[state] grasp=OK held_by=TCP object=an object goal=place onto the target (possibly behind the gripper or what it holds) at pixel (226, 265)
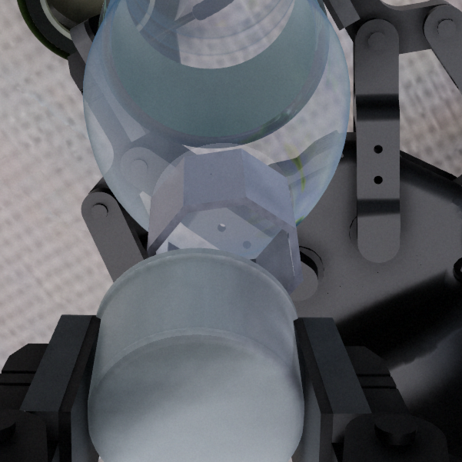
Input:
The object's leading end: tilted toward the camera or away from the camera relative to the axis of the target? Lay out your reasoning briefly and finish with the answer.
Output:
Leading end at (197, 335)
20 mm back along its center line: (196, 416)
If it were straight, that would be at (197, 421)
The difference has a component of 4.2 px toward the camera
At about 5.14 px/mm, that's 4.2 / 5.14 = 0.8 mm
Its tail end leans asin(0.8 / 20) = 2° that way, so its leading end points away from the camera
=> away
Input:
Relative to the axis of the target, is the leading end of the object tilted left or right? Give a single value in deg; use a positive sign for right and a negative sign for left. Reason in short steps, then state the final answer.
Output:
Leading end at (197, 335)
20 mm back along its center line: (196, 416)
If it were straight, that would be at (197, 421)
The difference has a component of 0.8 px left
At about 6.81 px/mm, that's 0.8 / 6.81 = 0.1 mm
Its tail end leans asin(0.1 / 20) = 0° that way
=> 0
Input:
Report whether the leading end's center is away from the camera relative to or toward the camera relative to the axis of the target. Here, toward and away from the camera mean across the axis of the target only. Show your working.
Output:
Leading end at (197, 335), target at (226, 265)
Gap along the axis ≈ 7.5 mm
Pushed straight on, it lands at (197, 307)
Its miss has a component of 41.4 px away from the camera
Scale that way ≈ 4.8 px/mm
Offset = 41.4 / 4.8 = 8.6 mm
=> away
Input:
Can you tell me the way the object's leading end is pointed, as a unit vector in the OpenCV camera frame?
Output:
[-0.01, -0.43, 0.90]
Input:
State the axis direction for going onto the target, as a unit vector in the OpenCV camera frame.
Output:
[-0.02, -0.47, 0.88]
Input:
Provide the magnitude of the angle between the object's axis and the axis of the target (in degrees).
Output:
2 degrees
